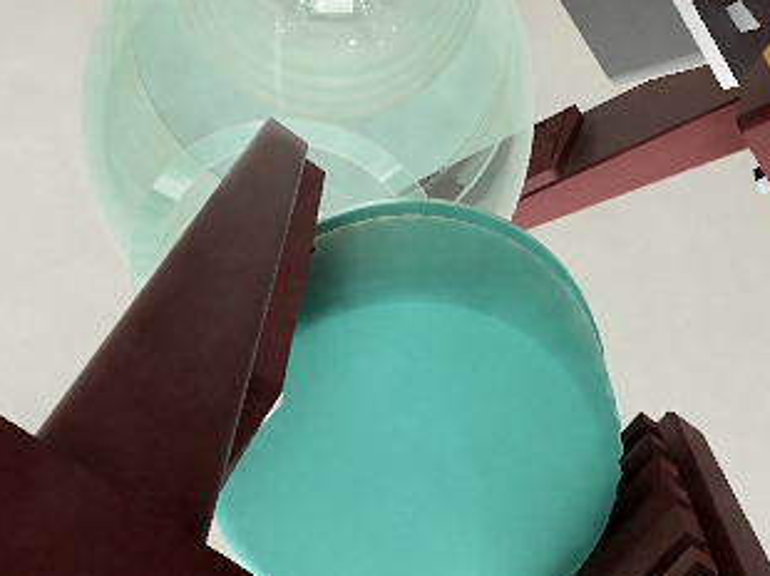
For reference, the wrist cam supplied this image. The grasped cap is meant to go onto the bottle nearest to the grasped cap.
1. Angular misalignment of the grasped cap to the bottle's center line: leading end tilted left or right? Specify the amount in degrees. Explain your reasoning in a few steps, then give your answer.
Leading end at x=410, y=382
10 mm back along its center line: x=411, y=434
If it were straight, that would be at x=413, y=443
The difference has a component of 3.0 px left
At about 12.47 px/mm, that's 3.0 / 12.47 = 0.2 mm
Its back end leans asin(0.2 / 10) = 1° that way, so its leading end points right
So: 1° right
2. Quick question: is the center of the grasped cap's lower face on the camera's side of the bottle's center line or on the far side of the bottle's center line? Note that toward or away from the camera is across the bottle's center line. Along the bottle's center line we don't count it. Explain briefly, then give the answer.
Leading end at x=410, y=382, bottle at x=289, y=276
Gap along the axis ≈ 28.1 mm
Pushed straight on, it lands at x=404, y=251
Its miss has a component of 30.6 px towards the camera
Scale that way ≈ 8.7 px/mm
Offset = 30.6 / 8.7 = 3.5 mm
So: camera's side
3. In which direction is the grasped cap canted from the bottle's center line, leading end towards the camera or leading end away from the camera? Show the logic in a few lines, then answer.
Leading end at x=410, y=382
10 mm back along its center line: x=411, y=434
If it were straight, that would be at x=413, y=443
The difference has a component of 8.4 px towards the camera
At about 10.64 px/mm, that's 8.4 / 10.64 = 0.8 mm
Its back end leans asin(0.8 / 10) = 5° that way, so its leading end points away from the camera
So: away
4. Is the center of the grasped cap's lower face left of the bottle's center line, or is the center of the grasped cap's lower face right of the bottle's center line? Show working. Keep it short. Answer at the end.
Leading end at x=410, y=382, bottle at x=289, y=276
Gap along the axis ≈ 28.1 mm
Pushed straight on, it lands at x=404, y=251
Its miss has a component of 114.1 px right
Scale that way ≈ 9.49 px/mm
Offset = 114.1 / 9.49 = 12.0 mm
So: right
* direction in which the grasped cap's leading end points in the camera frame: [0.01, -0.44, 0.90]
